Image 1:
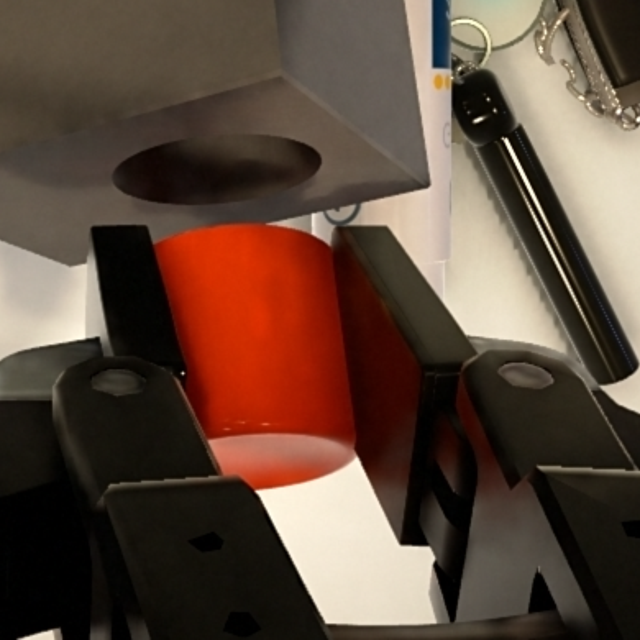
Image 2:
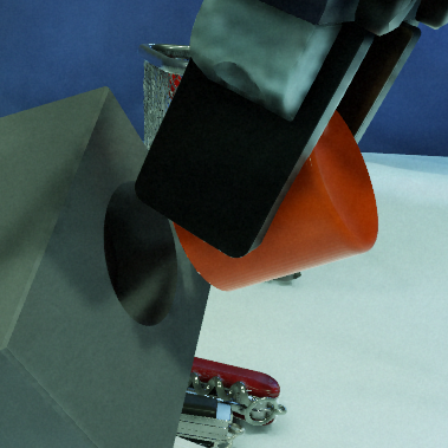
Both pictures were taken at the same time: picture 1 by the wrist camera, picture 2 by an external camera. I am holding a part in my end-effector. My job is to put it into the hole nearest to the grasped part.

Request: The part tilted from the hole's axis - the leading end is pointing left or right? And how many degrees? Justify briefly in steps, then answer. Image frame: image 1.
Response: Leading end at (229, 269)
20 mm back along its center line: (244, 421)
If it were straight, that would be at (243, 427)
The difference has a component of 1.5 px right
At about 8.27 px/mm, that's 1.5 / 8.27 = 0.2 mm
Its back end leans asin(0.2 / 20) = 1° that way, so its leading end points left
So: Left, 1°
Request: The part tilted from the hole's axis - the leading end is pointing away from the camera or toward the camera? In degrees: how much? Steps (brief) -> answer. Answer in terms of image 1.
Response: If it were straight, the part would be seen about 75° from end-on
It's seen about 66° from end-on
Its back end leans 75 - 66 = 9° toward the camera, so its leading end points away from the camera
So: Away, 9°
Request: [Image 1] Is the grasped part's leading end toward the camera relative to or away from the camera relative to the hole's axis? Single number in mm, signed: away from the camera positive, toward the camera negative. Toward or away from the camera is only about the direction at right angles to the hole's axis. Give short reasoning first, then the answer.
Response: Image 1: leading end at (229, 269), hole at (216, 171)
Image 2: leading end at (208, 218), hole at (142, 252)
Let g be the gap along the axis, d the offset away from image 1's camera, and s the offset to the right in image 1
s ≈ 0.5 mm
In image 1 it looks 12.6 mm out along the axis: 0.95 g + 0.33 d = 12.6
In image 2 it looks -4.3 mm across the axis (down is positive): 0.94 d - 0.34 s = -4.3
Solving: g = 14.8 mm, d = -4.4 mm
So: -4.4
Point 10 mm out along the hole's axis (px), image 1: (222, 243)
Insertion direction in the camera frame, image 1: [-0.06, -0.94, 0.34]
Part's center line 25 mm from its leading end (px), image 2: (343, 172)
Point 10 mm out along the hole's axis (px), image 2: (190, 245)
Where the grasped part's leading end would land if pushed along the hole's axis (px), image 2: (137, 231)
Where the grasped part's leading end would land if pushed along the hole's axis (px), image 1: (219, 160)
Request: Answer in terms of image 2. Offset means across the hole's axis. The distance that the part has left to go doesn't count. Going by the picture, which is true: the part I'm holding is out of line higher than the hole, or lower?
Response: higher
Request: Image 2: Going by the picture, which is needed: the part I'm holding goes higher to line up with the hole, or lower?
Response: lower
